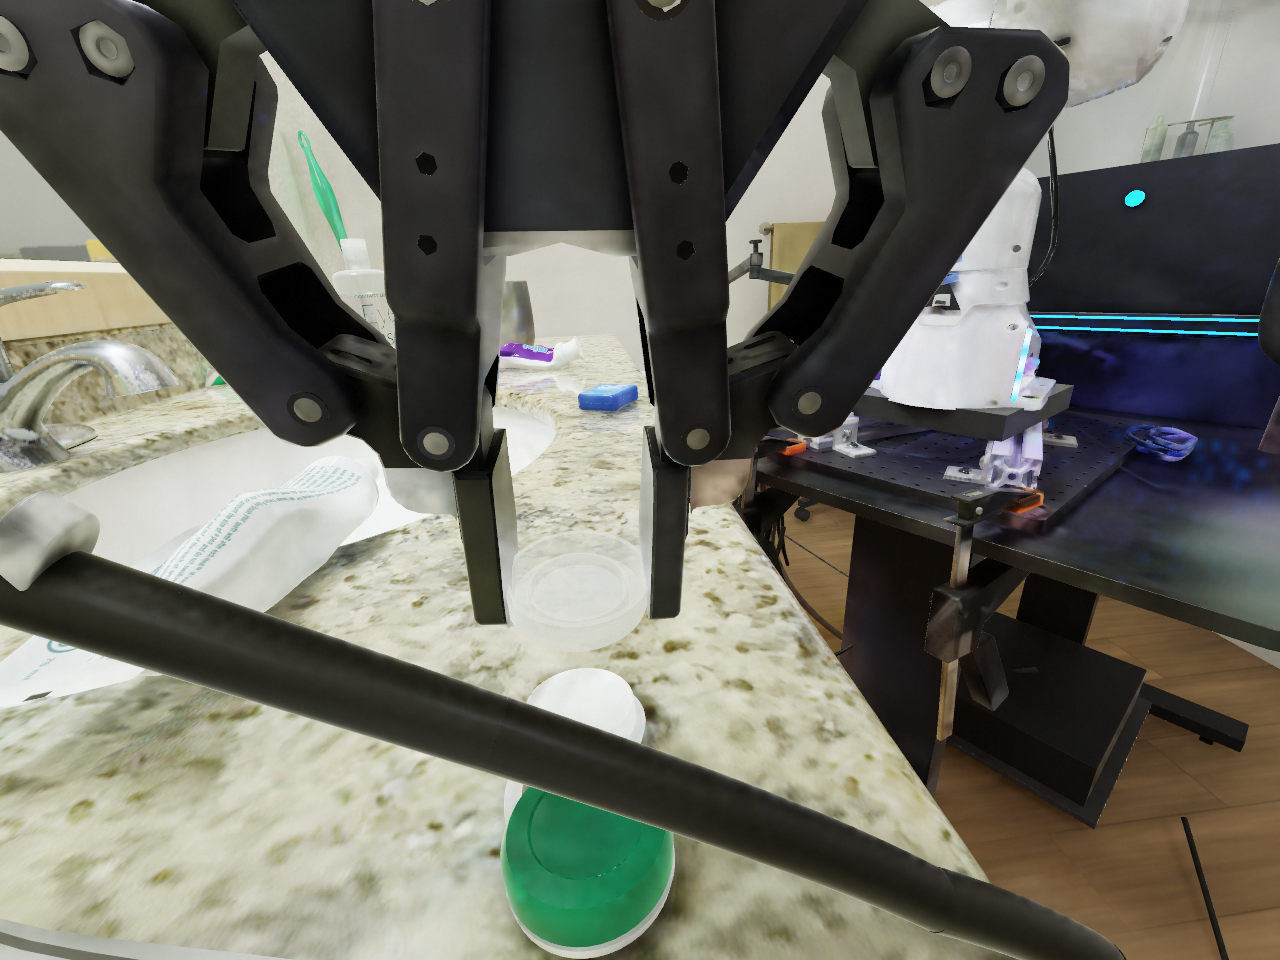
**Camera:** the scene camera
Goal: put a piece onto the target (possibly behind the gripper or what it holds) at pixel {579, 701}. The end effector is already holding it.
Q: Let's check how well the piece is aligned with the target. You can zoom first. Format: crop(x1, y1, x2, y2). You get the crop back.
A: crop(500, 520, 850, 870)
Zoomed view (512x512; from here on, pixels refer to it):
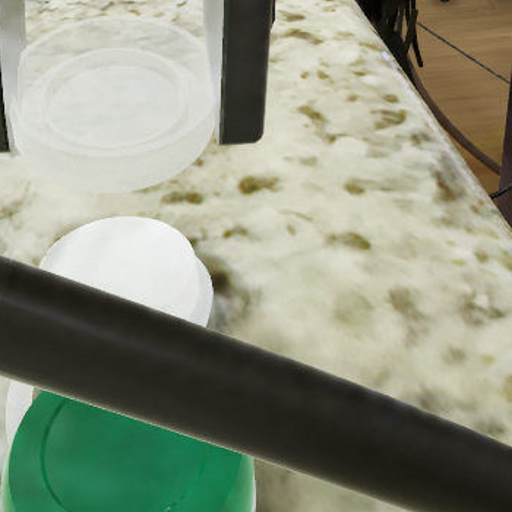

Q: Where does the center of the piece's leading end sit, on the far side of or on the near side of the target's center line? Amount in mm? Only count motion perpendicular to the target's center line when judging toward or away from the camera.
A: near side, 2.4 mm

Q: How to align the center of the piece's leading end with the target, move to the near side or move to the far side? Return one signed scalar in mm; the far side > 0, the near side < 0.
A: 2.4

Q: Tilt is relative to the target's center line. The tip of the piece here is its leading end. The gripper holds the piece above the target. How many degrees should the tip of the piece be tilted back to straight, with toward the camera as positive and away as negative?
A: +10°

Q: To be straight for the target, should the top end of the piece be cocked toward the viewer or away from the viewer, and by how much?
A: Away from the viewer, 10°

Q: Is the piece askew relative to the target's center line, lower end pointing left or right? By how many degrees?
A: left, 3°

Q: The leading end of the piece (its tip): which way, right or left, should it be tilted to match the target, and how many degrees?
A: Right, 3°

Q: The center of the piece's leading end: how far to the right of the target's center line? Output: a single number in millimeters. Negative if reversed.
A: 2.2

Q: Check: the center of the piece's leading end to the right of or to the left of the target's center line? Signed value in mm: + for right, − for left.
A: 2.2

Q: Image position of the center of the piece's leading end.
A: (115, 113)

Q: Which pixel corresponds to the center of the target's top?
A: (116, 265)

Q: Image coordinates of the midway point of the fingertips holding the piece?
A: (116, 109)

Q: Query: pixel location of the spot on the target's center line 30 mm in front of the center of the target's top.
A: (100, 113)

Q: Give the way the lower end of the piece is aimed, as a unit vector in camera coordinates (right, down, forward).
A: [-0.04, 0.86, 0.50]

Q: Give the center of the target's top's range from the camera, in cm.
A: 14.5 cm

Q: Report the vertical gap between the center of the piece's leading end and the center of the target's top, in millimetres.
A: 31.2 mm

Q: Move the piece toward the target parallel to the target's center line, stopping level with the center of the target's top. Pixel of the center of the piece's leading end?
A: (130, 273)
